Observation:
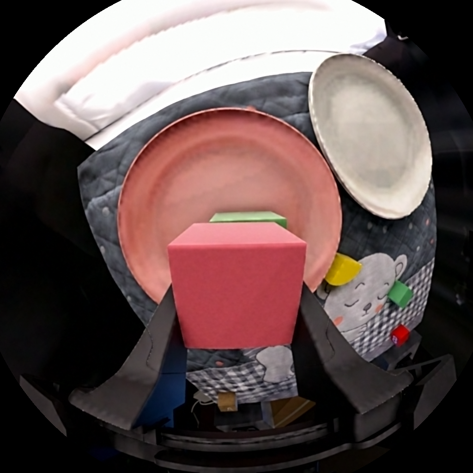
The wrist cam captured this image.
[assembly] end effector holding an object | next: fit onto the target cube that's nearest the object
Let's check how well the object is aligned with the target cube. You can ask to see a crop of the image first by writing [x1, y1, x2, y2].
[170, 160, 340, 330]
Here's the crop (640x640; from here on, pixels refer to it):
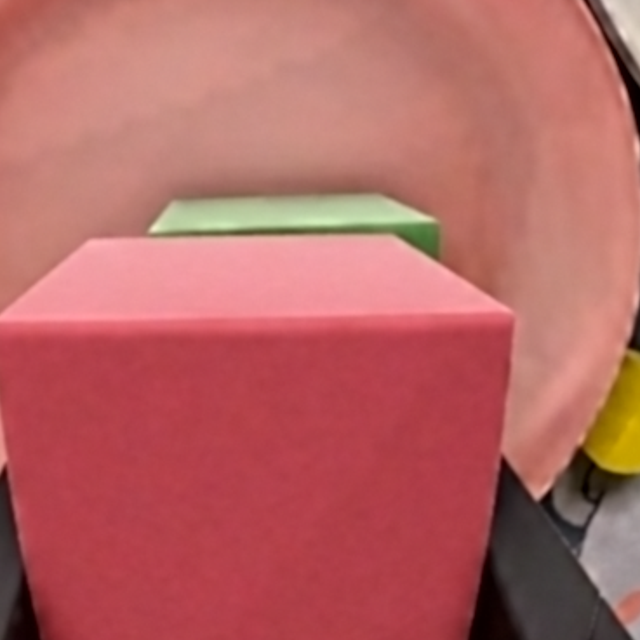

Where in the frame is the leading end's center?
(244, 382)

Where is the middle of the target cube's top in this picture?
(299, 368)

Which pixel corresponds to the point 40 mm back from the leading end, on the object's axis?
(254, 505)

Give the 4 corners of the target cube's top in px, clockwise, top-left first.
(144, 230), (444, 220), (430, 483), (166, 499)

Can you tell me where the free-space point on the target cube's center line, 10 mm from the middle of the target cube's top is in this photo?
(305, 390)

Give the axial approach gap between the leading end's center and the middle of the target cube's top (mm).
3.2 mm

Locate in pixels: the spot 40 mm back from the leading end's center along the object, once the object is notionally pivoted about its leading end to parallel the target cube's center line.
(251, 508)

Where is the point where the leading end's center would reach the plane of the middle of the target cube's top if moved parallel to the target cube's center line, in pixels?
(243, 375)

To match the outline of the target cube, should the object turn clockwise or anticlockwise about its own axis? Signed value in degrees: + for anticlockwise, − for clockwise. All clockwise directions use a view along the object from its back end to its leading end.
1

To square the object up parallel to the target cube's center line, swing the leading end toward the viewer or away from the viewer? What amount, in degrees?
0°

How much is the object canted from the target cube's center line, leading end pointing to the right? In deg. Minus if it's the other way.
0

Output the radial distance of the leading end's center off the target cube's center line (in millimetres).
9.8 mm
